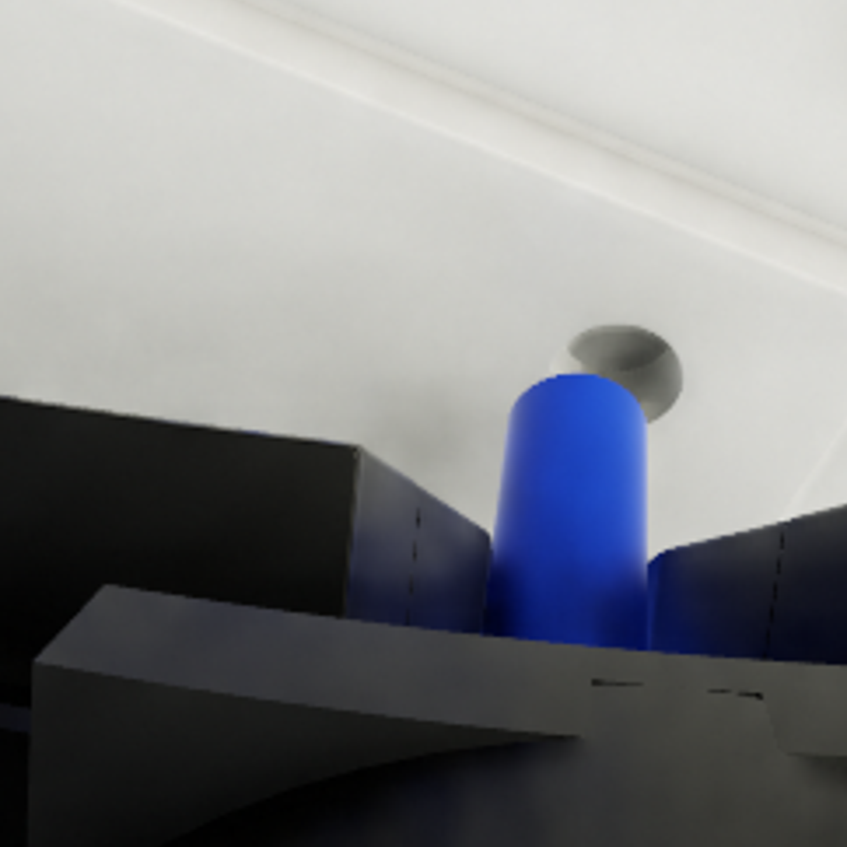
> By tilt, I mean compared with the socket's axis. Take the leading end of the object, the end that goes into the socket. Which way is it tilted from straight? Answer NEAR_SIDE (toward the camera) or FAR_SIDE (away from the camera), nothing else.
FAR_SIDE
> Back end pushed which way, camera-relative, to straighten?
Away from the camera.
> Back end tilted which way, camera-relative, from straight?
Toward the camera.
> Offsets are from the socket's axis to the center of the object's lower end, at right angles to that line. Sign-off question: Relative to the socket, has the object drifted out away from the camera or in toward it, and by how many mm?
In toward the camera, 8.6 mm
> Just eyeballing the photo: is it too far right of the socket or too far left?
It's too far left.
